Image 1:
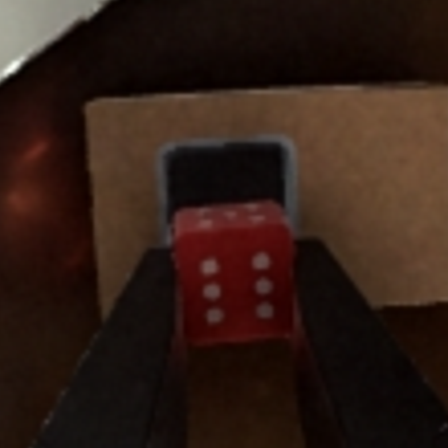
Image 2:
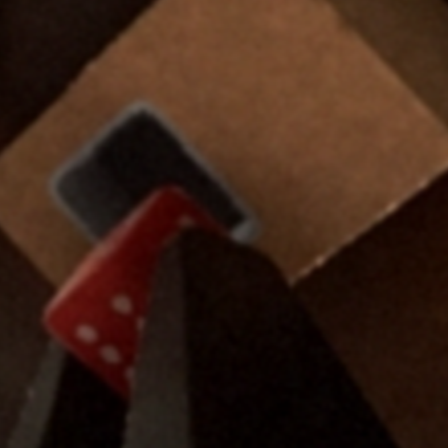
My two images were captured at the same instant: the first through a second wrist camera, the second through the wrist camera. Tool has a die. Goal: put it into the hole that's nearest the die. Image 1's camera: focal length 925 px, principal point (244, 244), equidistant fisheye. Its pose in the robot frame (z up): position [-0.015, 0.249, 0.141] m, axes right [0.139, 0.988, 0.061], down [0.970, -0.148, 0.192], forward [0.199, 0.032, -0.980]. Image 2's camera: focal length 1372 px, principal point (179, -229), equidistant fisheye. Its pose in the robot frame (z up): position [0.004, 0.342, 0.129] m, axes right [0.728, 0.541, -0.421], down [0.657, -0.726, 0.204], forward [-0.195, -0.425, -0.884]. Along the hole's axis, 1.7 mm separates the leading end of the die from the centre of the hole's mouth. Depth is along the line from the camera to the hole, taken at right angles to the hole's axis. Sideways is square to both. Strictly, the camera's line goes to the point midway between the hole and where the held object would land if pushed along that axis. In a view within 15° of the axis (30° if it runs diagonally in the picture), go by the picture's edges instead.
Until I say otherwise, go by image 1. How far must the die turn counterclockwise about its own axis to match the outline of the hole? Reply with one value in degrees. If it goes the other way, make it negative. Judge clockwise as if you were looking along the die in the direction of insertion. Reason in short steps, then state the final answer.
Across its leading end, its midline runs from (177, 260) to (284, 249)
Matched to the hole, that would run from (177, 258) to (284, 251)
So it's rolled about 2° counterclockwise
Final answer: -2
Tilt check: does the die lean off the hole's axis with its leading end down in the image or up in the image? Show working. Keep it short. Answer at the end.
Leading end at (231, 255)
10 mm back along its center line: (235, 278)
If it were straight, that would be at (235, 272)
The difference has a component of 6.6 px down in the image
At about 8.1 px/mm, that's 6.6 / 8.1 = 0.8 mm
Its rear end leans asin(0.8 / 10) = 5° that way, so its leading end points up in the image
Final answer: Up
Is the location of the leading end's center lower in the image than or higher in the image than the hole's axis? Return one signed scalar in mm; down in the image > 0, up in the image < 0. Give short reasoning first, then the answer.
Leading end at (231, 255), hole at (229, 207)
Gap along the axis ≈ 1.7 mm
Pushed straight in, it lands at (230, 252)
Its miss has a component of 44.7 px down in the image
Scale that way ≈ 7.47 px/mm
Offset = 44.7 / 7.47 = 6.0 mm
Final answer: 6.0
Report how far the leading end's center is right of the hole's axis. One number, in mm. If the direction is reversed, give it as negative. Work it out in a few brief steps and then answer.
Leading end at (231, 255), hole at (229, 207)
Gap along the axis ≈ 1.7 mm
Pushed straight in, it lands at (230, 252)
Its miss has a component of 1.4 px right
Scale that way ≈ 7.58 px/mm
Offset = 1.4 / 7.58 = 0.2 mm
Final answer: 0.2
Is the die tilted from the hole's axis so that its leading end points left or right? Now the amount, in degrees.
0°
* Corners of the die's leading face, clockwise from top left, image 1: (172, 207), (280, 197), (288, 300), (183, 310)
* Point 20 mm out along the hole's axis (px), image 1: (237, 235)
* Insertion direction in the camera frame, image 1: [-0.06, -0.19, 0.98]
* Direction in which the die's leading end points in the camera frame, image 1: [-0.07, -0.27, 0.96]
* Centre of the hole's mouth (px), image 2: (150, 207)
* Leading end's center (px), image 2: (183, 258)
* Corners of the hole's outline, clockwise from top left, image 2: (49, 187), (143, 103), (259, 226), (157, 302)
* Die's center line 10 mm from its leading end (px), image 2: (145, 315)
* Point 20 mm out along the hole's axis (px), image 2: (53, 308)
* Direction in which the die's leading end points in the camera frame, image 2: [0.36, -0.26, 0.89]
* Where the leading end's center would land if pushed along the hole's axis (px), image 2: (190, 250)
